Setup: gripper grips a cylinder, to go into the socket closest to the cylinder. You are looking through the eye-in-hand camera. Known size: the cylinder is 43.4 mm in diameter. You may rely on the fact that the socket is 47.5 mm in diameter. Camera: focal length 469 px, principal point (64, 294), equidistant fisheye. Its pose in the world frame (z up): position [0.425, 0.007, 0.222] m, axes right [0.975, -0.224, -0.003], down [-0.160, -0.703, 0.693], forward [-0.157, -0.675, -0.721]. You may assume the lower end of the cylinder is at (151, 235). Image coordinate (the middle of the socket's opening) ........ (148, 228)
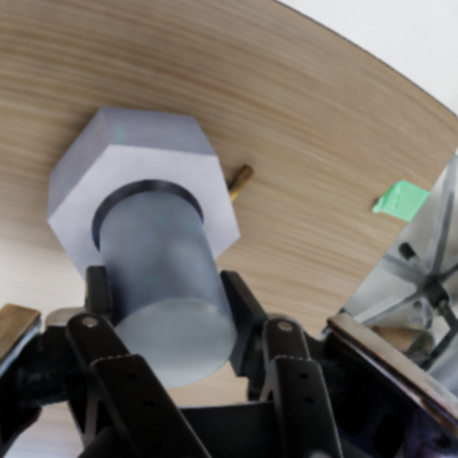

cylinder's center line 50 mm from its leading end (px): (167, 322)
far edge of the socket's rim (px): (157, 269)
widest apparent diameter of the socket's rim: 113 px
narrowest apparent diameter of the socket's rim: 91 px
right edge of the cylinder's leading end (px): (202, 225)
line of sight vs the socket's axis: 37°
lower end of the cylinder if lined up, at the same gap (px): (148, 231)
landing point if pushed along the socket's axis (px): (150, 233)
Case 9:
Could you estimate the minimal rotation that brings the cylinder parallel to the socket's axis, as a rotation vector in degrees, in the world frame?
[1, 1, 0]
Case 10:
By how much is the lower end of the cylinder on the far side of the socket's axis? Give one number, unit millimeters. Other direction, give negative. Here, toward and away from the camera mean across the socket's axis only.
2.6
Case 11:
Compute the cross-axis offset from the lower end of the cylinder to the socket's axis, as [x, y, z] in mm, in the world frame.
[-0.8, 2.5, 0.0]
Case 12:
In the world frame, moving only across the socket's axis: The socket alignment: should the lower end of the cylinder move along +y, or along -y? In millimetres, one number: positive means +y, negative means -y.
2.5
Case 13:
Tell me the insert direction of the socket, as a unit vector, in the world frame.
[0.00, 0.00, -1.00]
